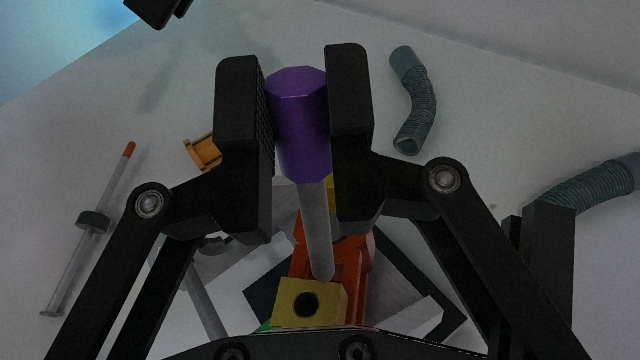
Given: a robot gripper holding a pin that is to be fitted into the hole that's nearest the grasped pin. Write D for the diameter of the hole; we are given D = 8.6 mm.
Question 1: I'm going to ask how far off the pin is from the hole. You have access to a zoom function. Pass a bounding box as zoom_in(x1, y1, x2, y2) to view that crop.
zoom_in(280, 210, 410, 340)
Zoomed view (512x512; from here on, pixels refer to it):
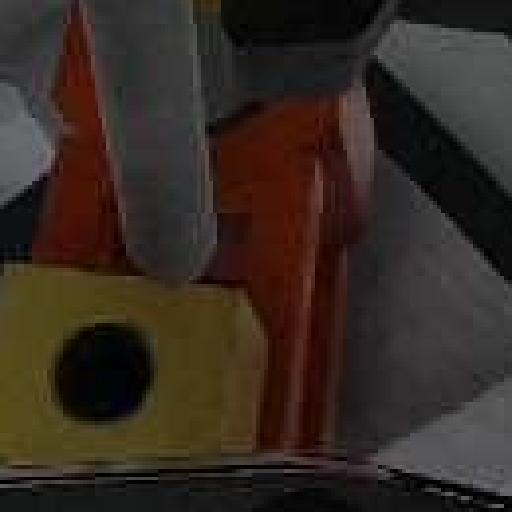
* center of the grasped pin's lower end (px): [174, 263]
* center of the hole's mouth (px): [102, 371]
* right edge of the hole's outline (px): [150, 368]
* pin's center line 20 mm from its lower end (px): [155, 130]
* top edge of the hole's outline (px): [103, 322]
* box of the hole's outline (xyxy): [55, 323, 149, 421]
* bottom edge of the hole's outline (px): [101, 421]
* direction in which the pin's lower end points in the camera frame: [0.09, 0.72, 0.68]
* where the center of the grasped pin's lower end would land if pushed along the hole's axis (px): [188, 288]

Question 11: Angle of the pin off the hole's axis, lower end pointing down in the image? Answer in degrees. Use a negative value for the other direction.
+11

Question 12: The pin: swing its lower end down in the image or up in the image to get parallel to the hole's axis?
up

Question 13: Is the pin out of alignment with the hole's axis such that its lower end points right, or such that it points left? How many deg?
7° left

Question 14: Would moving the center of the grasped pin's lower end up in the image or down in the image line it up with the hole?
down

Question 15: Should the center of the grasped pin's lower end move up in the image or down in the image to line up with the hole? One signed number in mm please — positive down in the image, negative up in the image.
+7.1
